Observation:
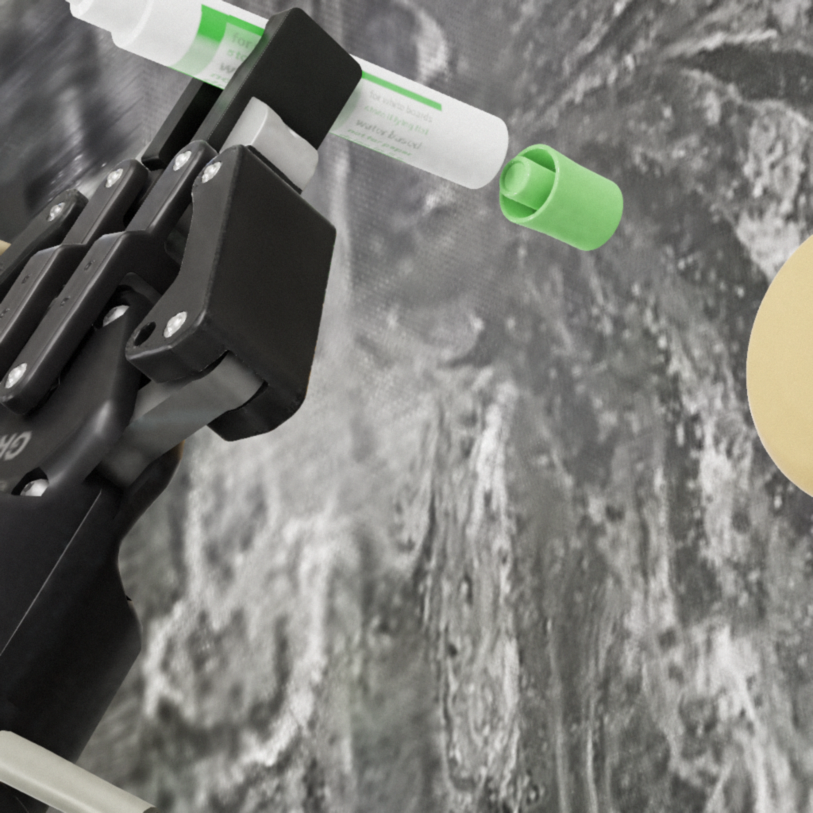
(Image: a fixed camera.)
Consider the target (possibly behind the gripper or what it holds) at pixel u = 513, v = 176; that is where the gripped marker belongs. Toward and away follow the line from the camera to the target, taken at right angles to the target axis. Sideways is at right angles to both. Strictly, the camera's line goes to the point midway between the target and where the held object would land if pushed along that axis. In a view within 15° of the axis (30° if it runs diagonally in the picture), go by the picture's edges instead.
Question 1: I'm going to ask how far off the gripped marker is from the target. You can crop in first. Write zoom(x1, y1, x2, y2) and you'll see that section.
zoom(370, 60, 550, 240)
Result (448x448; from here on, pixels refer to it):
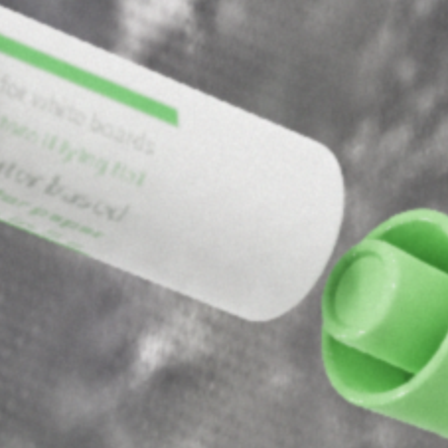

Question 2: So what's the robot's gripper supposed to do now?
Swing the gripped marker's tail end 2° up in the image and 6° towards the camera, pivoting on its leading end. Shift the gripped marker 1.9 mm down in the image and 6.7 mm towards the camera. Then slide it straight on.
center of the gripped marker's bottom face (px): [289, 233]
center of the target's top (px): [356, 288]
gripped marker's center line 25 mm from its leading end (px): [65, 141]
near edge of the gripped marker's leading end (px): [335, 255]
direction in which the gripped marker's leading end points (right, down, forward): [0.80, 0.27, 0.54]
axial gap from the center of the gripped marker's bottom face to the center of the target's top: 4.3 mm
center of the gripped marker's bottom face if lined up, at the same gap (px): [322, 272]
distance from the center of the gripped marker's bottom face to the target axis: 6.9 mm
